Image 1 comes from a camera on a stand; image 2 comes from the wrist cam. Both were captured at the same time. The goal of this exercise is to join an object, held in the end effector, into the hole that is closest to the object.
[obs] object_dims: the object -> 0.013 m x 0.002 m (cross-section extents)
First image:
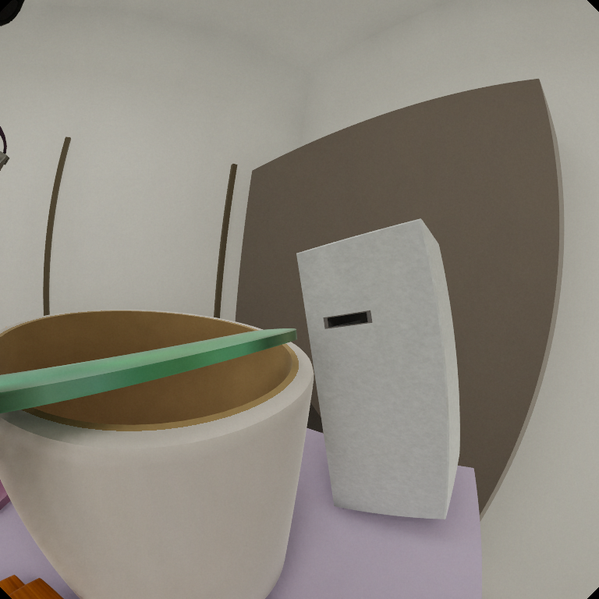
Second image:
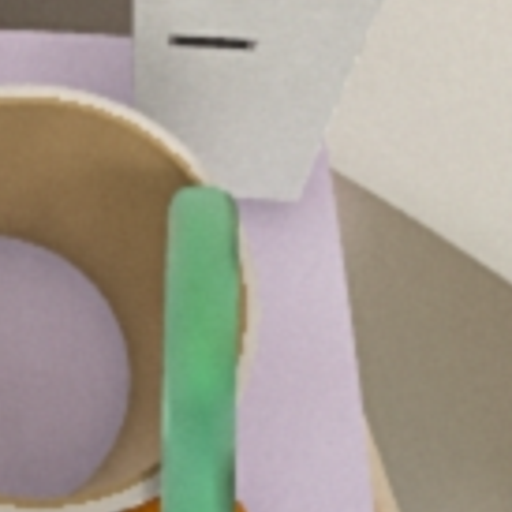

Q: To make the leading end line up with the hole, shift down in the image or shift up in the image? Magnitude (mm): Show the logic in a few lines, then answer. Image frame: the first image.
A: Leading end at [282, 332], hole at [346, 320]
Gap along the axis ≈ 34.3 mm
Pushed straight in, it lands at [345, 319]
Its miss has a component of 0.4 px up in the image
Scale that way ≈ 3.04 px/mm
Offset = 0.4 / 3.04 = 0.1 mm
=> Down, 0.1 mm
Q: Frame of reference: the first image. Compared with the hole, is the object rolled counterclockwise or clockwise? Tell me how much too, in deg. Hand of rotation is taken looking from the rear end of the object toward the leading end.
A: Clockwise, 4°
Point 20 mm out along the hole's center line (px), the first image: [316, 326]
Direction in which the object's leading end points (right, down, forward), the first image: [0.54, -0.05, 0.84]
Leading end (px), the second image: [204, 187]
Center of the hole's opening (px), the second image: [212, 42]
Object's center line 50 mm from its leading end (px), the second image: [198, 448]
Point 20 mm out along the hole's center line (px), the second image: [208, 123]
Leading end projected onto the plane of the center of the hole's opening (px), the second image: [210, 42]
